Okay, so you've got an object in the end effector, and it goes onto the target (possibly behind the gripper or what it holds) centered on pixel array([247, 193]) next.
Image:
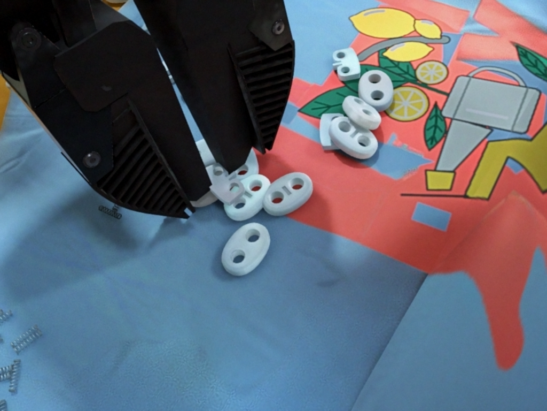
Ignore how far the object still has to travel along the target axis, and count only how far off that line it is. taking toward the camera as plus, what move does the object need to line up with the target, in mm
+6.4 mm
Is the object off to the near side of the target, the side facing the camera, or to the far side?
far
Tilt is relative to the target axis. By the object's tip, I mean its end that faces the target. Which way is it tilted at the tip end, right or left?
left
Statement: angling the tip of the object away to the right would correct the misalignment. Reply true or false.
true
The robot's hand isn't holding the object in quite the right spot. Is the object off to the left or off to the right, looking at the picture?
It's off to the left.
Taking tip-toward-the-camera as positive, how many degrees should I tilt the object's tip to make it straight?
6.8 degrees
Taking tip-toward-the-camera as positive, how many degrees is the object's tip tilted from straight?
-6.8 degrees
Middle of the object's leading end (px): x=224, y=184
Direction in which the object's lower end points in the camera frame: [0.03, 0.43, 0.90]
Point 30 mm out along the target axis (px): x=232, y=149
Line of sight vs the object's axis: 28.9 deg
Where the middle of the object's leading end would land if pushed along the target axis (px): x=226, y=188
